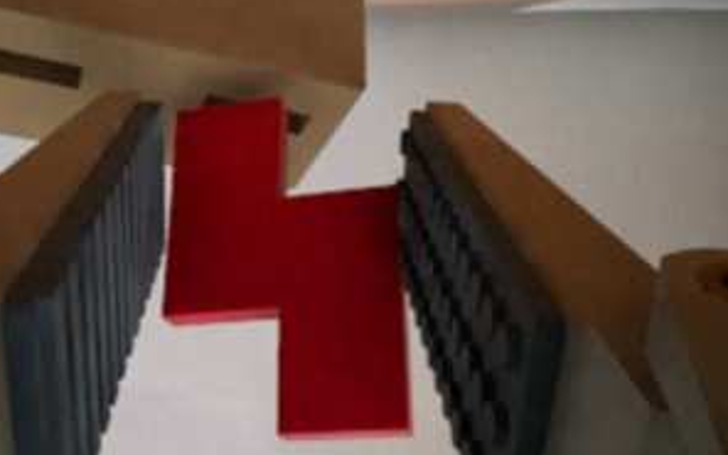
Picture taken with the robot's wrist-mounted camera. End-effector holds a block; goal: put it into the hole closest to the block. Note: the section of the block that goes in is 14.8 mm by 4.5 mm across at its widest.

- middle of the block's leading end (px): (232, 112)
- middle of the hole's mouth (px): (255, 115)
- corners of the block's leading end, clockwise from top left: (176, 110), (280, 95), (288, 113), (188, 127)
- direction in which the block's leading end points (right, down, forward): [0.02, -0.91, 0.41]
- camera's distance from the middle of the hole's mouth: 12.5 cm
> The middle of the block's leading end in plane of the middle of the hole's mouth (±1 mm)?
no
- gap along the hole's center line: 3.7 mm
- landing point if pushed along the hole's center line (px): (234, 90)
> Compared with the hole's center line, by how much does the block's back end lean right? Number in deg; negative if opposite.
1
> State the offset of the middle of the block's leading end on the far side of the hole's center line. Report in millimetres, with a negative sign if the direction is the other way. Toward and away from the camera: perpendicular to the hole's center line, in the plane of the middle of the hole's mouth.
-5.8
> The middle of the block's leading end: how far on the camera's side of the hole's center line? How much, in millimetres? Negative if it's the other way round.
5.8
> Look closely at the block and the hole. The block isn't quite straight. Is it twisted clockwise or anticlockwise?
anticlockwise
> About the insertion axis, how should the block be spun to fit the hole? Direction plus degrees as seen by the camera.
CW 33°
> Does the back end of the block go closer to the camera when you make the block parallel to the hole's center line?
yes
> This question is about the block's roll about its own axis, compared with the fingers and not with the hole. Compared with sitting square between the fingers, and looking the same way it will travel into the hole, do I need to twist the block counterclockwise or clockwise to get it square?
clockwise
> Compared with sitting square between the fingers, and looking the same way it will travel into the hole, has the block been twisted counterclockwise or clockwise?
counterclockwise
